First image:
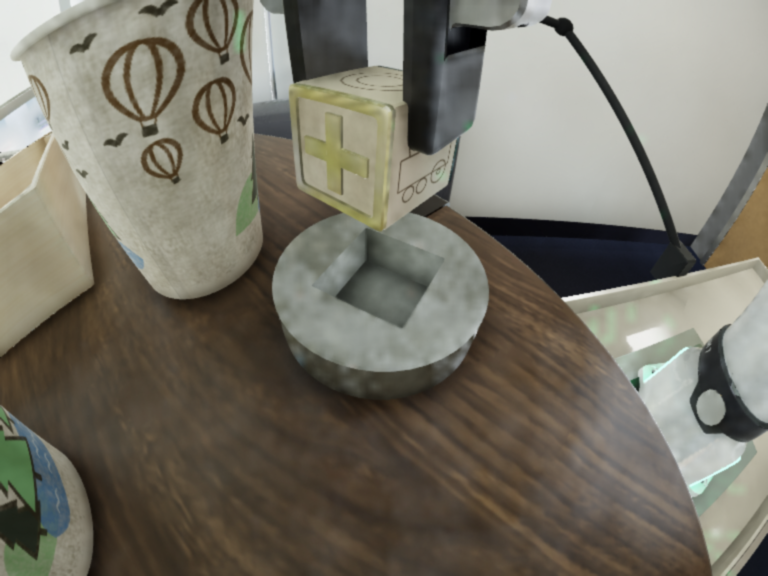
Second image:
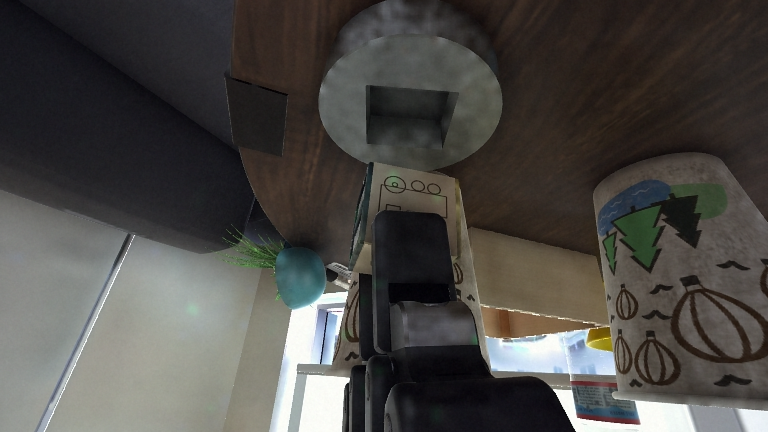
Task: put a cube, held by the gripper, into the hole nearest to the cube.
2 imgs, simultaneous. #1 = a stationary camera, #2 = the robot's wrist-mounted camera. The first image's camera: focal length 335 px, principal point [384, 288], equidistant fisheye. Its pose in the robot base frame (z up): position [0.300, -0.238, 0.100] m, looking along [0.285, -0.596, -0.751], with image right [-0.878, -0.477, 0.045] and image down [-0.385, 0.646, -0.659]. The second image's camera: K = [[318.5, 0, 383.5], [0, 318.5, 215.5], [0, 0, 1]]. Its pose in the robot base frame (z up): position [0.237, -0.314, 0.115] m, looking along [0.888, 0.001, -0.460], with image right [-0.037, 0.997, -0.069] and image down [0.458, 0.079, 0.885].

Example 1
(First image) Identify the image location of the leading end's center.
[375, 185]
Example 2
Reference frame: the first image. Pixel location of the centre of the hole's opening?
[381, 271]
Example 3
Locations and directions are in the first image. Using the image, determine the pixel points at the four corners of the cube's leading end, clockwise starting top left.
[296, 189], [371, 151], [450, 184], [381, 234]
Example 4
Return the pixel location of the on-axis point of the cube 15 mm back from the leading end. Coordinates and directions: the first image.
[378, 134]
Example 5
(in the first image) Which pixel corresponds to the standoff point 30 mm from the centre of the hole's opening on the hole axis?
[386, 194]
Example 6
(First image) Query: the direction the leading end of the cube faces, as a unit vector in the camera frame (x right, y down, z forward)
[-0.06, 0.66, 0.75]
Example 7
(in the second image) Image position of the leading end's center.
[403, 191]
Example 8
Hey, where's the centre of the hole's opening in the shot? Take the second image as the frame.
[408, 120]
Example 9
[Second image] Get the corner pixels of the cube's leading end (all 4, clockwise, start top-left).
[369, 159], [459, 177], [430, 216], [356, 203]
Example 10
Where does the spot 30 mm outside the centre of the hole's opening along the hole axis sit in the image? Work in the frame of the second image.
[405, 182]
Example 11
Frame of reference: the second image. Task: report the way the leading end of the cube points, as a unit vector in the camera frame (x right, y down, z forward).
[0.08, -0.88, 0.47]
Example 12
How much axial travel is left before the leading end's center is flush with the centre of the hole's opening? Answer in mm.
32 mm
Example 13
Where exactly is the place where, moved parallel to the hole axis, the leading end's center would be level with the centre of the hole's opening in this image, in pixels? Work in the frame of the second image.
[406, 126]
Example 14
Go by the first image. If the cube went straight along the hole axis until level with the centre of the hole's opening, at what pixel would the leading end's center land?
[372, 267]
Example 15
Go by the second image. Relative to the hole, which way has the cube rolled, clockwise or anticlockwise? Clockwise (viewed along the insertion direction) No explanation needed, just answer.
Clockwise
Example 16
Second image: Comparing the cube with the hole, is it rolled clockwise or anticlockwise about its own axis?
Clockwise
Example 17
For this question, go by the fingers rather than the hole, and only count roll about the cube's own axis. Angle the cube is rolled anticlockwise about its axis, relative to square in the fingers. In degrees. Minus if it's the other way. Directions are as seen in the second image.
0
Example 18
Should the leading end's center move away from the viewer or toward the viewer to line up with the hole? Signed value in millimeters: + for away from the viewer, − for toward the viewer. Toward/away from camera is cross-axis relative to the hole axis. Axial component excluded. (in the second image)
-3
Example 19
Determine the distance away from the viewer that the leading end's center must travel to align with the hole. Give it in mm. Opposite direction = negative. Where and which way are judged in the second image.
-3
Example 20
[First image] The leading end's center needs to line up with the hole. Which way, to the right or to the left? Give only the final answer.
Right
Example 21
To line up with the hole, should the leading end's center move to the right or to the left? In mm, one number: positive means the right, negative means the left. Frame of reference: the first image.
3
